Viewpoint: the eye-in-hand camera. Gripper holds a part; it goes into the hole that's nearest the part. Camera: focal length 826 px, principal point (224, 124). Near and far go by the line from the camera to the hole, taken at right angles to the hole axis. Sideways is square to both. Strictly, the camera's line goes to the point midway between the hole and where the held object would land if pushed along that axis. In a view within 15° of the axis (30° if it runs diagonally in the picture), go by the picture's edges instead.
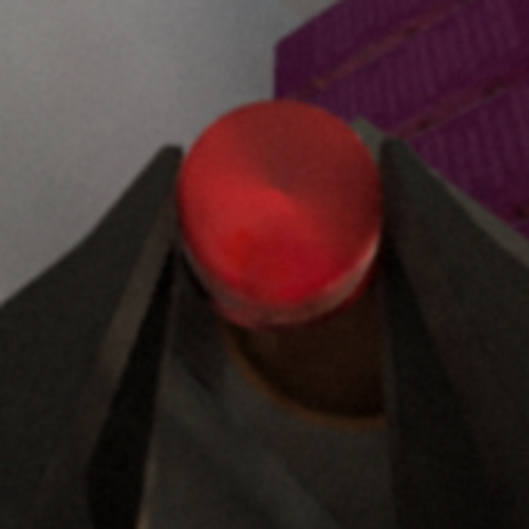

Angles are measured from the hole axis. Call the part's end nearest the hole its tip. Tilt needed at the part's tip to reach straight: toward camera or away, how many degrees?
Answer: Toward, 27°
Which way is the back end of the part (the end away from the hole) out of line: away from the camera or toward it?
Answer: Toward it
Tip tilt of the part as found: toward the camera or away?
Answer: As found, the tip is tilted 27° away from the camera.
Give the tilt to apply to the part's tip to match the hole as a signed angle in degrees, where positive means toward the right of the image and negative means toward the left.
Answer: -3°
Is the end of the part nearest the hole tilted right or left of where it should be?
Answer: right
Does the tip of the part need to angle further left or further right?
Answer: Further left
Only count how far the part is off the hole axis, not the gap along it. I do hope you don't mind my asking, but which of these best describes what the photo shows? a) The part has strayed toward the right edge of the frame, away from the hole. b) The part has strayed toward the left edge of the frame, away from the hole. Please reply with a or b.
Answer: b
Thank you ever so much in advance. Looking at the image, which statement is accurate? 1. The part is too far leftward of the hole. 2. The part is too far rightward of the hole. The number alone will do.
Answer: 1
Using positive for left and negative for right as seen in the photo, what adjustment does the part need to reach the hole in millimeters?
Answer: -14 mm
